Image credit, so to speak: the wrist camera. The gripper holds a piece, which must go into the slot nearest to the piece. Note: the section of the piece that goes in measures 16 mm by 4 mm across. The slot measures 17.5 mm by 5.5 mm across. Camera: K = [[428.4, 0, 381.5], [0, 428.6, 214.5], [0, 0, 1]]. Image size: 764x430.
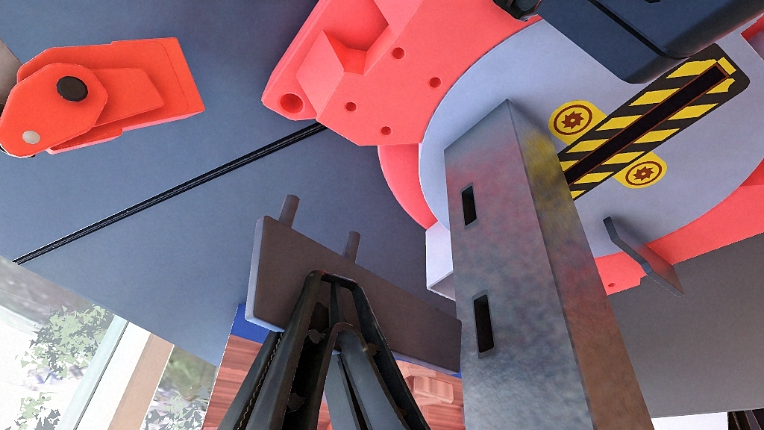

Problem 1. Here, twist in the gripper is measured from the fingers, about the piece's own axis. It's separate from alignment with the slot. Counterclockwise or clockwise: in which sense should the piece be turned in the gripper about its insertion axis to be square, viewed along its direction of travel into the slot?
Counterclockwise
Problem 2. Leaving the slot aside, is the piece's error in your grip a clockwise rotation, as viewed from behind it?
Yes
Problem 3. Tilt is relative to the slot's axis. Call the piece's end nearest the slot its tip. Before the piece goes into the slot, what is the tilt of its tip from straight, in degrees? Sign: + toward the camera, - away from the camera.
-3°
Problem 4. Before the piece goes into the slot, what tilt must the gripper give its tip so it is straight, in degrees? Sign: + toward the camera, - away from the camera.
+3°
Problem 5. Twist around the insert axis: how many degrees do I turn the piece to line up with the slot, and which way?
9°, counterclockwise
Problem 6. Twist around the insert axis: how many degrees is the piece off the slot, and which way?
9°, clockwise
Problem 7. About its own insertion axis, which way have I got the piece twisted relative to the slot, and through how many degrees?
Clockwise, through 9 degrees.
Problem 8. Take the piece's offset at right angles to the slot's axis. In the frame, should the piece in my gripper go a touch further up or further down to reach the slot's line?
up
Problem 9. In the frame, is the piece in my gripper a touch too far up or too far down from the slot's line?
down
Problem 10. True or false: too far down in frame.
True
